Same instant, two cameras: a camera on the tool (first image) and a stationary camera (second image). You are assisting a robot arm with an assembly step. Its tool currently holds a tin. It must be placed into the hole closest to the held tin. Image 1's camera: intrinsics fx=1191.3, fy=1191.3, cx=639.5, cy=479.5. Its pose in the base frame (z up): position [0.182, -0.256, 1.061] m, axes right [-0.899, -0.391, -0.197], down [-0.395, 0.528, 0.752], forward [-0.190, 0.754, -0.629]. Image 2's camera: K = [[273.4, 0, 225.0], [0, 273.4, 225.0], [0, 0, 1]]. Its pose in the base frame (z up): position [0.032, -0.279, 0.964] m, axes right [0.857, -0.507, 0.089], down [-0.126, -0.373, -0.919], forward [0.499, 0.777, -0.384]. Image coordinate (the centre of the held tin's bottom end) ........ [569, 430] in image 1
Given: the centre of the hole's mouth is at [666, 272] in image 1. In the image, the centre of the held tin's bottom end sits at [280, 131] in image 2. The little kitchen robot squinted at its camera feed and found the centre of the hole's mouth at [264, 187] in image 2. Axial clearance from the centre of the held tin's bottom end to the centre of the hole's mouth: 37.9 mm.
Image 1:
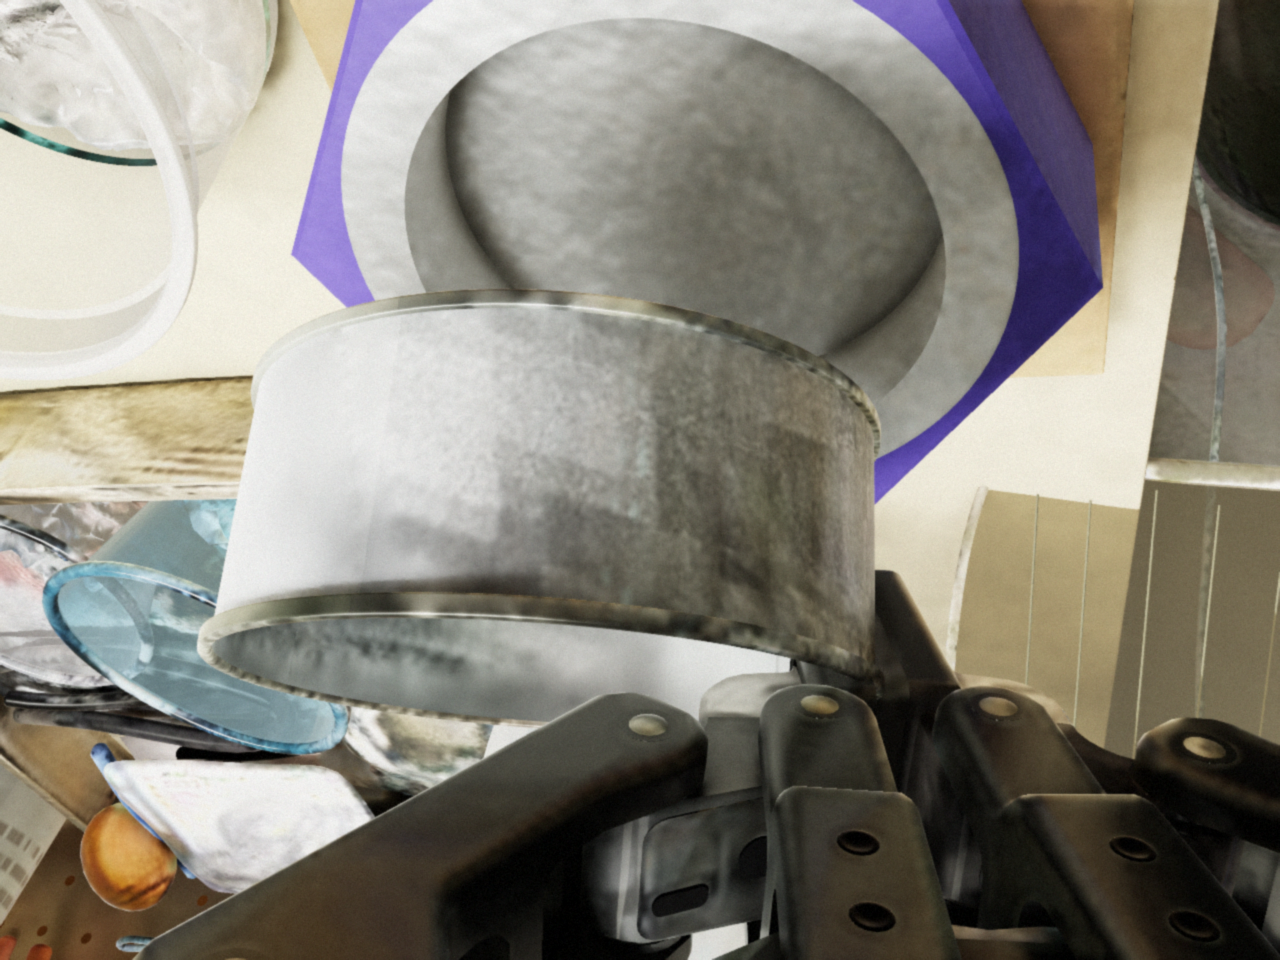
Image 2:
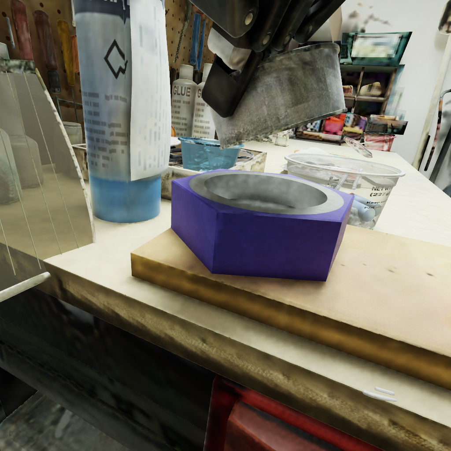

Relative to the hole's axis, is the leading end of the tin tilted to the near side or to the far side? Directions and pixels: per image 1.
Near side
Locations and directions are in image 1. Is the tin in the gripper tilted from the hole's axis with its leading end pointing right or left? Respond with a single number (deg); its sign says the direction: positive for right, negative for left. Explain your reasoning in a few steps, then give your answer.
Leading end at [569, 430]
30 mm back along its center line: [550, 645]
If it were straight, that would be at [512, 608]
The difference has a component of 47.2 px right
At about 7.93 px/mm, that's 47.2 / 7.93 = 6.0 mm
Its rear end leans asin(6.0 / 30) = 12° that way, so its leading end points left
Final answer: -12
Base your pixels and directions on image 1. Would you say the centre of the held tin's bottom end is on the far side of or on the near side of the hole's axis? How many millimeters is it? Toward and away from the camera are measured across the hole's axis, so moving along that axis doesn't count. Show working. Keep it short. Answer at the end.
Image 1: leading end at [569, 430], hole at [666, 272]
Image 2: leading end at [280, 131], hole at [264, 187]
Let g be the gap along the axis, d the offset away from image 1's camera, and s the offset to the right in image 1
s ≈ -6.8 mm
In image 1 it looks 24.4 mm out along the axis: 0.66 g + 0.75 d + 0.02 s = 24.4
In image 2 it looks 38.0 mm out along the axis: 0.97 g + 0.15 d - 0.19 s = 38.0
Solving: g = 37.9 mm, d = -0.7 mm
Final answer: 0.7 mm to the near side
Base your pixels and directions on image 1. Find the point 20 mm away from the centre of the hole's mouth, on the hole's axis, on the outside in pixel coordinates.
[641, 358]
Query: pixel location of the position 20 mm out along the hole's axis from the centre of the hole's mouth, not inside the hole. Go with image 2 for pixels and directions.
[268, 159]
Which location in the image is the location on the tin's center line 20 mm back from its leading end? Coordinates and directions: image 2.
[273, 100]
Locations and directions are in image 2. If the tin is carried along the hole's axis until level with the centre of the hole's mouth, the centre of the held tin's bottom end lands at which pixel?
[271, 186]
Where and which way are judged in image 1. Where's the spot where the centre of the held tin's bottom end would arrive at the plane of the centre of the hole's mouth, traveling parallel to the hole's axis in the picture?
[626, 256]
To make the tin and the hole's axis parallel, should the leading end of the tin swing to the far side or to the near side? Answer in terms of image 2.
Far side
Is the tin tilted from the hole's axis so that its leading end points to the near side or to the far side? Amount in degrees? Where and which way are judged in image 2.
3° to the near side
